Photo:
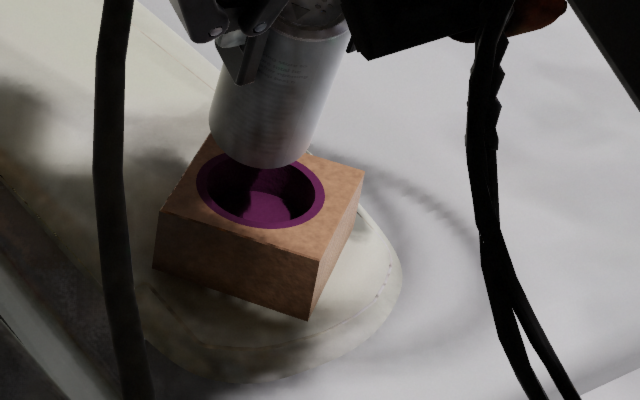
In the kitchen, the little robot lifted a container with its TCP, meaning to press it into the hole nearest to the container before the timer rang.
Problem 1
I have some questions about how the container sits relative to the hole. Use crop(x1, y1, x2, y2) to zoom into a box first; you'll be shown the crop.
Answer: crop(90, 0, 450, 360)
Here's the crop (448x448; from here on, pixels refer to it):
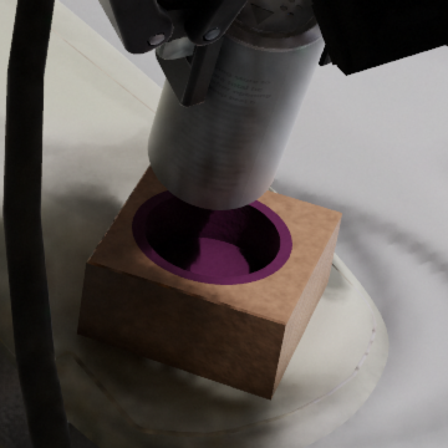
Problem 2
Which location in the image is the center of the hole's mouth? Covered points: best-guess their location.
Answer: (212, 234)
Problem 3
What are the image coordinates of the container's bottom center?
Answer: (212, 154)
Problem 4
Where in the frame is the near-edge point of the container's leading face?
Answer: (201, 208)
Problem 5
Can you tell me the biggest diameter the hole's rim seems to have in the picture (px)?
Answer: 137 px
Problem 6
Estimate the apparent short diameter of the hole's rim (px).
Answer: 81 px
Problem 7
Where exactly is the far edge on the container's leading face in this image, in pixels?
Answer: (224, 101)
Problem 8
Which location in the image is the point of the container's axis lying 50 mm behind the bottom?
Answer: (243, 62)
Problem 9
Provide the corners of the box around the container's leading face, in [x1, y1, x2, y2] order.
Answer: [147, 98, 277, 210]
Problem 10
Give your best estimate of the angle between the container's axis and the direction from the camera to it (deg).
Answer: 34.4°
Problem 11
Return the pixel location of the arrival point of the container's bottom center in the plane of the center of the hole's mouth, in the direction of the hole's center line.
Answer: (201, 223)
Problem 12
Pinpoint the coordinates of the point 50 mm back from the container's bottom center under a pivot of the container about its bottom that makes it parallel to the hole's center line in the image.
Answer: (235, 17)
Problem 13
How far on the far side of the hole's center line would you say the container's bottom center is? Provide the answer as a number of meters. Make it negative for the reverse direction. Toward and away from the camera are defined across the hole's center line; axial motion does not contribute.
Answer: +0.0048
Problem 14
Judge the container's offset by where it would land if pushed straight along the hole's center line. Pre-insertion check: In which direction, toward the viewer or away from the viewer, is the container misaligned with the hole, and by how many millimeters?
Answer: Away from the viewer, 4.8 mm
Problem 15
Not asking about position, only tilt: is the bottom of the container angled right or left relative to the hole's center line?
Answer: Left
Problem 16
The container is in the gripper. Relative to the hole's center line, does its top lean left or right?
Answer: Right
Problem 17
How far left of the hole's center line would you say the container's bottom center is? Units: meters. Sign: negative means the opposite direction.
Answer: +0.0040
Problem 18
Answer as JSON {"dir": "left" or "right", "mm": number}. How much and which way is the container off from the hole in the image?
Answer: {"dir": "left", "mm": 4.0}
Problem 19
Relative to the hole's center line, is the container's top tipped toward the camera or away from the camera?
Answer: Toward
